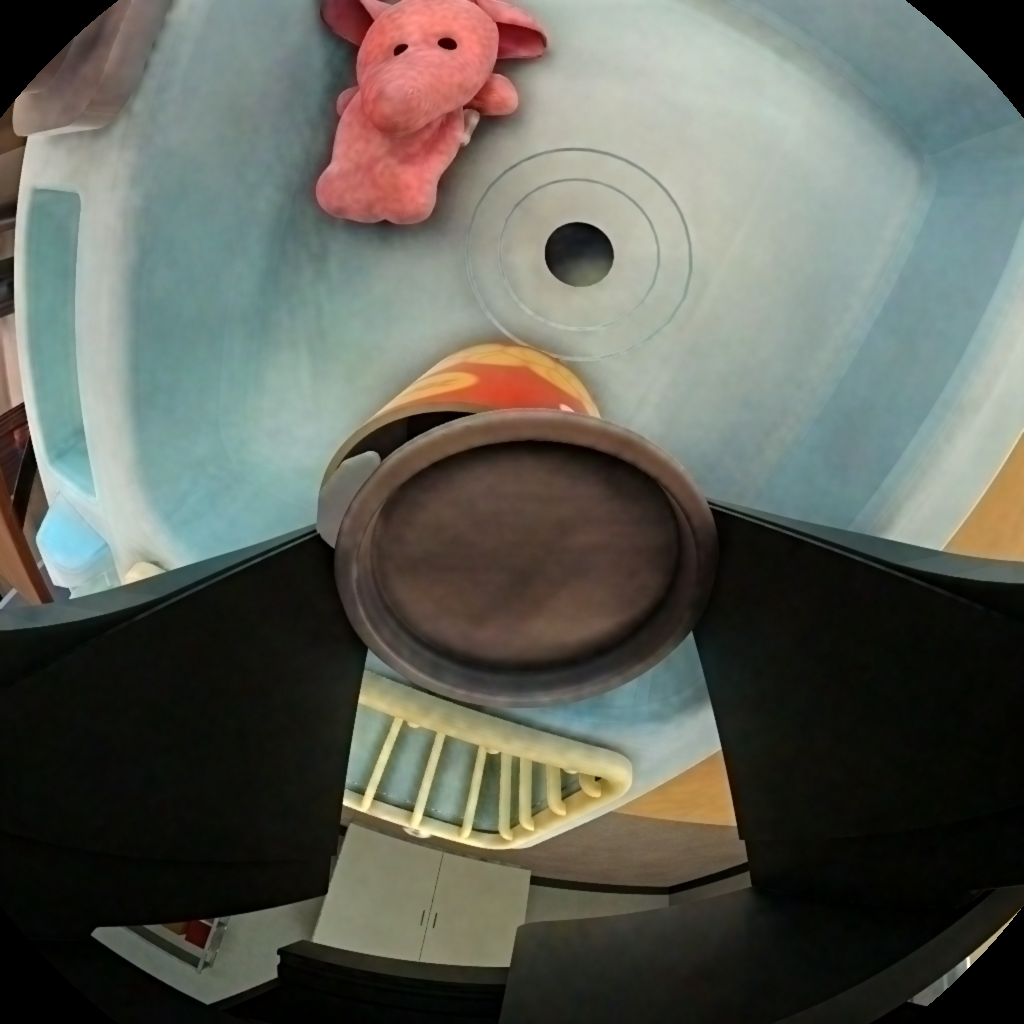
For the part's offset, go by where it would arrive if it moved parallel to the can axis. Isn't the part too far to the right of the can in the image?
Yes
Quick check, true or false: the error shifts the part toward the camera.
True
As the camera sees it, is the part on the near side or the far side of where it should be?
the near side
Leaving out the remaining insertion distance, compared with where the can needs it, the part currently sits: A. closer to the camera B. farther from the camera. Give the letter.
A
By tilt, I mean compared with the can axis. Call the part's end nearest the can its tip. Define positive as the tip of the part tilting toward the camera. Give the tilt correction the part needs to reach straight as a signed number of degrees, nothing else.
3
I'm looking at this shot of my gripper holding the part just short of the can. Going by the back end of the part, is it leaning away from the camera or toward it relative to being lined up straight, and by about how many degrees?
Toward the camera, 3°
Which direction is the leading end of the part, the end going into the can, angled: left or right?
left
